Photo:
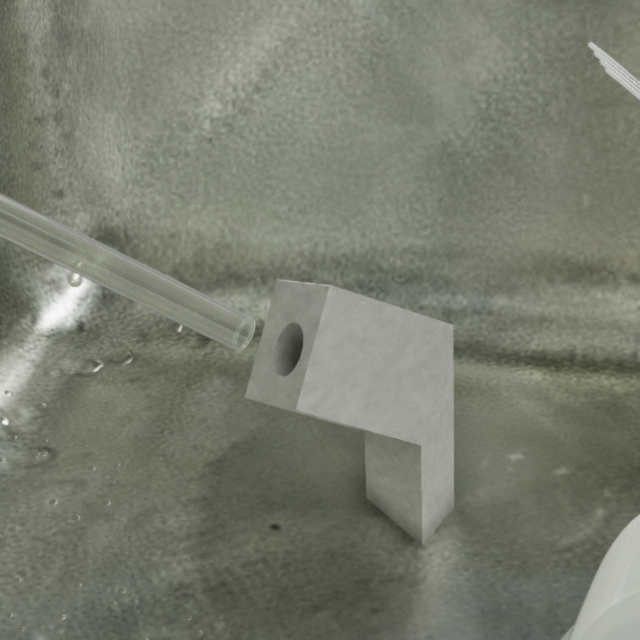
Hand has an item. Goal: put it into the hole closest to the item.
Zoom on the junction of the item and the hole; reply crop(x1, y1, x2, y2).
crop(110, 250, 350, 490)
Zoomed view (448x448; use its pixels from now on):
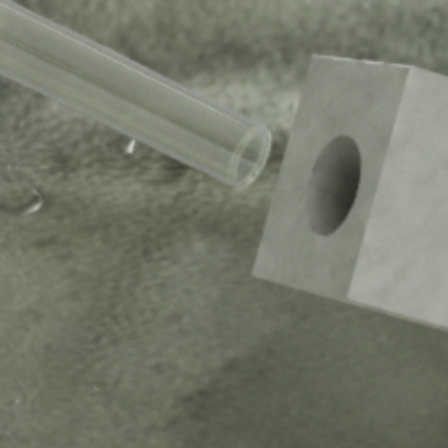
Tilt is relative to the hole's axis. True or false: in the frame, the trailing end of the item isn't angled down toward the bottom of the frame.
True
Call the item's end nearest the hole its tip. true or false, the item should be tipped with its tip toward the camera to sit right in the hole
false
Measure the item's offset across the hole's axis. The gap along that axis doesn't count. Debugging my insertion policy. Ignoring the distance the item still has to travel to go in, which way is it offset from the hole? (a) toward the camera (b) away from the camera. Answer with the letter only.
a
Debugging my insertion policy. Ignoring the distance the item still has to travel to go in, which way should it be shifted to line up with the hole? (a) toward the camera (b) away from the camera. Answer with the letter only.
b
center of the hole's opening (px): (333, 185)
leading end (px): (252, 158)
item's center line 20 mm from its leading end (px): (137, 102)
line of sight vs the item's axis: 66 deg
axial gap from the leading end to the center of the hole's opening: 17 mm
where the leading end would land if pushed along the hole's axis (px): (349, 187)
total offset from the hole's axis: 5 mm
